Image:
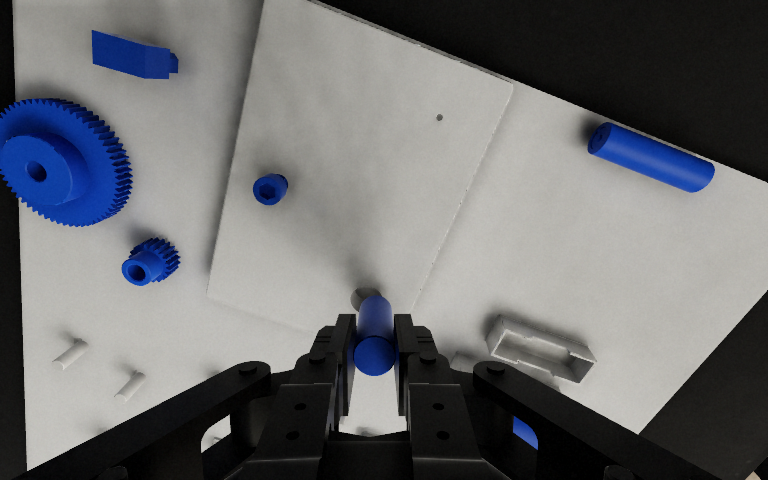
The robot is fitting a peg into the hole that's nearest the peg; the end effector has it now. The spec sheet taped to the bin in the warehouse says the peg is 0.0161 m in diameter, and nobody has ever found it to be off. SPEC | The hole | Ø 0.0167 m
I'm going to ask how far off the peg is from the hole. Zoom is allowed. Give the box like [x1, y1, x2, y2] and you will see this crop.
[280, 250, 470, 440]
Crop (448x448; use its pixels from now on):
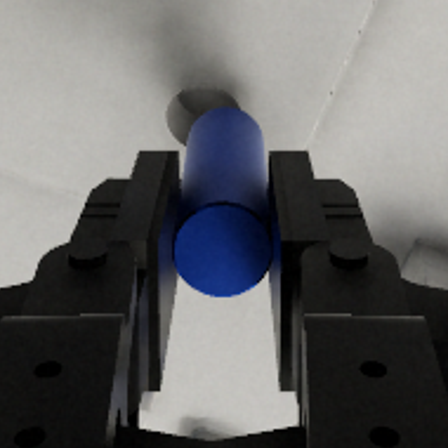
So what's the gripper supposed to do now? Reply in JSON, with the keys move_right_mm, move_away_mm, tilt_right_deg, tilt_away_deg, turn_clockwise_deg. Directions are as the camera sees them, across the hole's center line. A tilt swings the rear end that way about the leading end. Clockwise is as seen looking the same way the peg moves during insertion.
{"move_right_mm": -5.5, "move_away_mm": 0.5, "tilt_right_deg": -2, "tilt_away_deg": 14, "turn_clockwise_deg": 0}
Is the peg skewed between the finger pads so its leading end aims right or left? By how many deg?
0°
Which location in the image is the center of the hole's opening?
x=204, y=118
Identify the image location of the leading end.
x=225, y=143
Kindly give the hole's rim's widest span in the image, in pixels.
76 px
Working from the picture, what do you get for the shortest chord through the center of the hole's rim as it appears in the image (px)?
65 px
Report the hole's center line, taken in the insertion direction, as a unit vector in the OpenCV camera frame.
[0.07, -0.38, 0.92]
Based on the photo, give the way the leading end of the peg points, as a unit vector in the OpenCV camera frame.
[-0.01, -0.16, 0.99]
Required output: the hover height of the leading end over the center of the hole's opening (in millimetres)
9 mm
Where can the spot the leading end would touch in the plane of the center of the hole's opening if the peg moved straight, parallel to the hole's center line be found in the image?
x=229, y=121
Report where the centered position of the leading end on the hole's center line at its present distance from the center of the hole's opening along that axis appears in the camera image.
x=199, y=140
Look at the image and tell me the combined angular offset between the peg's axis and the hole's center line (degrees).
14°
